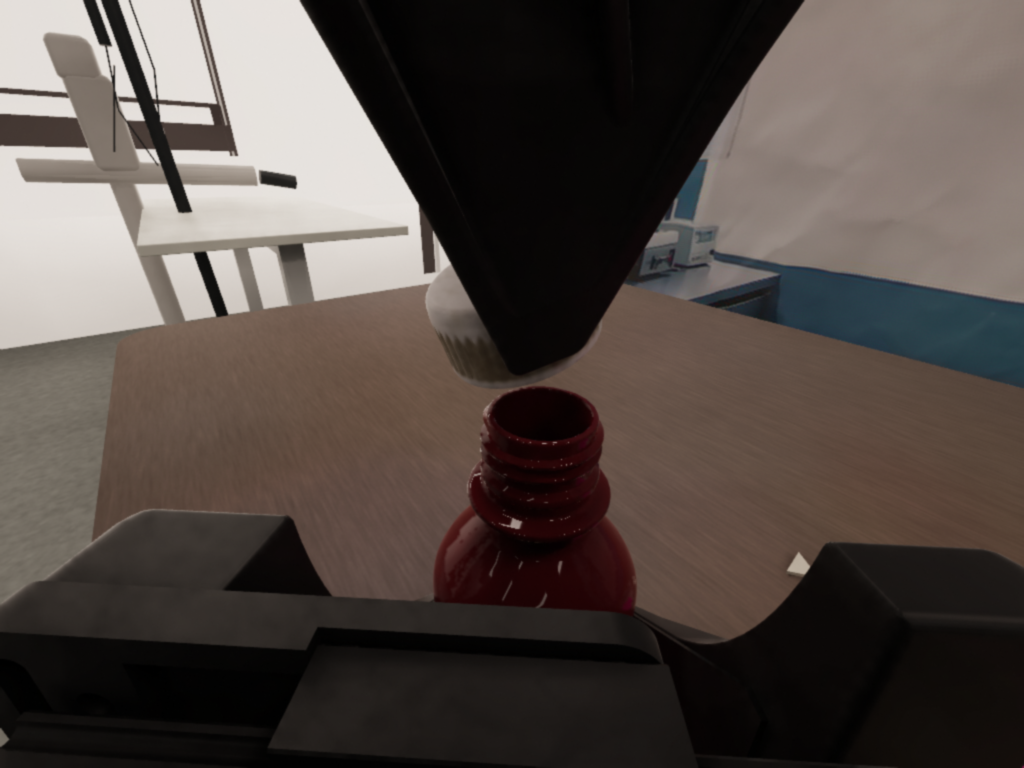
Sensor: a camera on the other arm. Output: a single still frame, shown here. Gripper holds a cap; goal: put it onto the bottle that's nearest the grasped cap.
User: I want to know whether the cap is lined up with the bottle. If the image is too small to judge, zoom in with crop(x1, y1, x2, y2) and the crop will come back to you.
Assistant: crop(400, 260, 660, 520)
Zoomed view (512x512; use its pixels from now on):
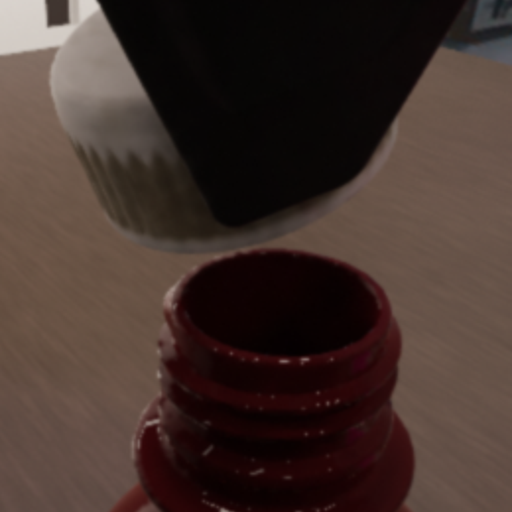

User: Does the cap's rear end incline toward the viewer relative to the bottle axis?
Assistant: Yes

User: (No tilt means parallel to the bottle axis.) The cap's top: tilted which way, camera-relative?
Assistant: Toward the camera.

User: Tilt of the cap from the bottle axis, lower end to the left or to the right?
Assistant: Right

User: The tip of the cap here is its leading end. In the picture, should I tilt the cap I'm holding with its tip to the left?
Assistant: Yes

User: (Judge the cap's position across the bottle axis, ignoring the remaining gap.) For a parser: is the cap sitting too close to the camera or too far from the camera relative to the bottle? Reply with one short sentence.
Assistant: It is too close to the camera.

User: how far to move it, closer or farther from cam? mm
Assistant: farther, 1.0 mm

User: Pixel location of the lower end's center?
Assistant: (245, 152)

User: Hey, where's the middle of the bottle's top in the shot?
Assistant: (281, 298)

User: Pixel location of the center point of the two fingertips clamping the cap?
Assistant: (260, 105)

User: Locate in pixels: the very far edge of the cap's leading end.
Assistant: (242, 80)

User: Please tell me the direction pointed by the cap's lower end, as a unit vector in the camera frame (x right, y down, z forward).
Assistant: [0.30, 0.74, 0.60]

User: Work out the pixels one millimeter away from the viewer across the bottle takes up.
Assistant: 4.7

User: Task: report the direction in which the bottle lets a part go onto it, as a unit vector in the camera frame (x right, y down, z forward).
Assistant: [-0.01, 0.89, 0.46]

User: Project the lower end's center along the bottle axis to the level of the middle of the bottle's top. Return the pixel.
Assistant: (240, 301)
